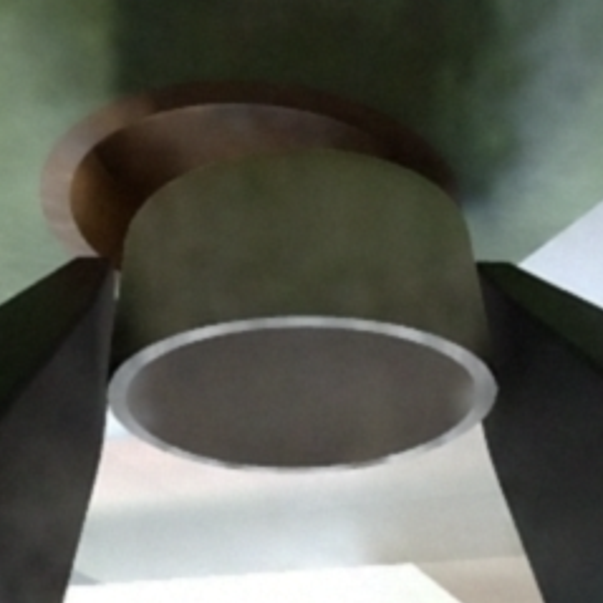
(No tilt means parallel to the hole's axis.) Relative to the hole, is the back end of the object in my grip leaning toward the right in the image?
Yes

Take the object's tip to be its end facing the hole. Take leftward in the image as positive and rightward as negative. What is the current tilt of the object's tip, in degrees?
3°

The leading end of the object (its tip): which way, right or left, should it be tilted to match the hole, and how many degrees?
Right, 3°

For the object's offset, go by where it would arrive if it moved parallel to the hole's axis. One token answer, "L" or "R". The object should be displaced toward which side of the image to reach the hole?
L

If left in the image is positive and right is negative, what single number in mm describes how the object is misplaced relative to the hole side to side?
-5.4 mm
